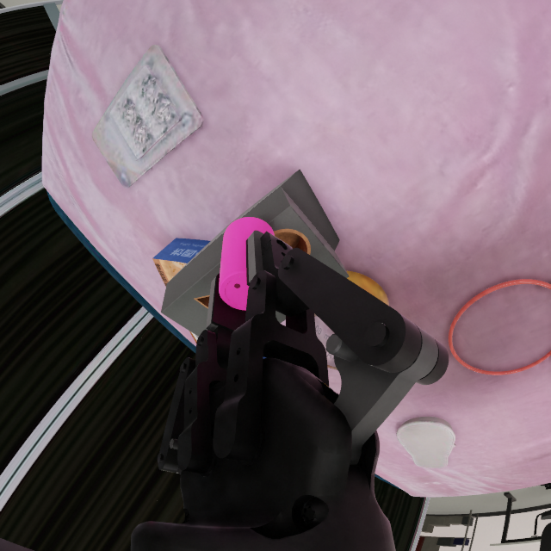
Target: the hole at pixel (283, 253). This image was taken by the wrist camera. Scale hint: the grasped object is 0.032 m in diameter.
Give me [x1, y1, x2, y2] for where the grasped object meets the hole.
[130, 130, 340, 340]
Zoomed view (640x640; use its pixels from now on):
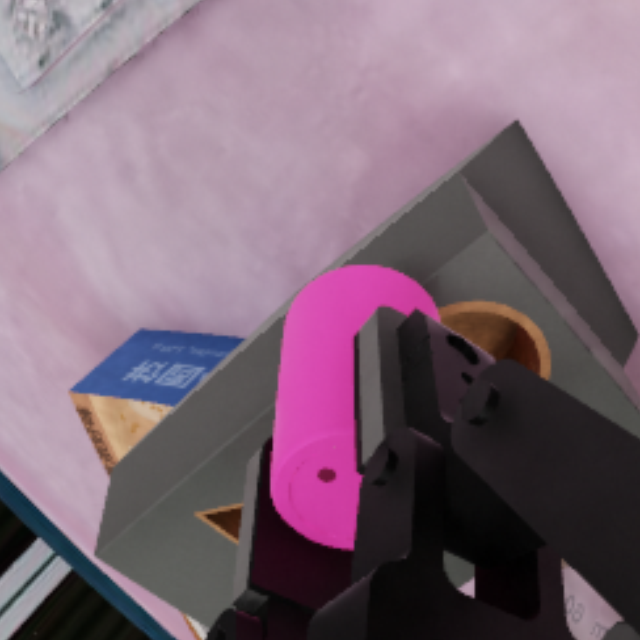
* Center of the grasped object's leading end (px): (362, 333)
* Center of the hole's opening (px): (467, 376)
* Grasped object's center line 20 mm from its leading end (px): (361, 392)
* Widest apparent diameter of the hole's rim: 150 px
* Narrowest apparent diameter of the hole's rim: 122 px
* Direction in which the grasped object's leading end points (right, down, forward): [-0.06, -0.64, 0.76]
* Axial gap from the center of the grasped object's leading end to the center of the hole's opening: 5.7 mm
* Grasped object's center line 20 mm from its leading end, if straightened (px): (371, 387)
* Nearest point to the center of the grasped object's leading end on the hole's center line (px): (472, 391)
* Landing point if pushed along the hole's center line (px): (360, 320)
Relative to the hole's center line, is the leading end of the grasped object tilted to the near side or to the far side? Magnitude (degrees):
2° to the near side
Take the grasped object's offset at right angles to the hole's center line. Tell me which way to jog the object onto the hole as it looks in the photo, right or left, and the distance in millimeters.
Right, 19.3 millimeters
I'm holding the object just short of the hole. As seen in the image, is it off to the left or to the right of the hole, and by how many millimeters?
To the left, 19.3 mm
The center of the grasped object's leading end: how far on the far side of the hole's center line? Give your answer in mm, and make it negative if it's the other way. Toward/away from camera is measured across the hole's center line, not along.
-20.5
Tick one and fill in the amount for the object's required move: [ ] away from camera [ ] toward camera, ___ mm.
Away from camera, 20.5 mm
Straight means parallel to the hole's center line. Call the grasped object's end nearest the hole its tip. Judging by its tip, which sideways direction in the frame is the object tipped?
Right
